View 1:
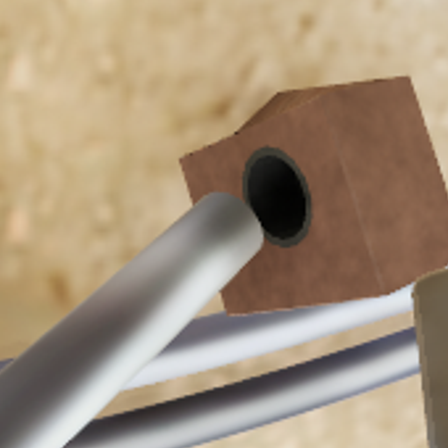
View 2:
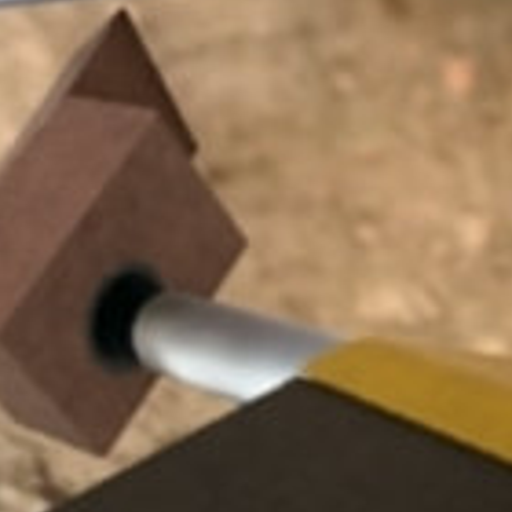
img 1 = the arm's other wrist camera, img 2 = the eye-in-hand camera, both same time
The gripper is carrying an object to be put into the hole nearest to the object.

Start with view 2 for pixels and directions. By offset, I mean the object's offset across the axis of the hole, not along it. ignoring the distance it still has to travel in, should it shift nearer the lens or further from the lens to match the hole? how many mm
further from the lens, 2 mm
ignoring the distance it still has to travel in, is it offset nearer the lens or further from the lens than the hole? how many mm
nearer the lens, 2 mm
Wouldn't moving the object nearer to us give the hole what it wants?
No
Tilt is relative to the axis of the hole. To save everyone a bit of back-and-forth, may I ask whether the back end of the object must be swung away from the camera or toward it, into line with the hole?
Away
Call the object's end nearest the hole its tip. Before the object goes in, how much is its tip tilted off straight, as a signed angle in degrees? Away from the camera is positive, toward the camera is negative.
+21°
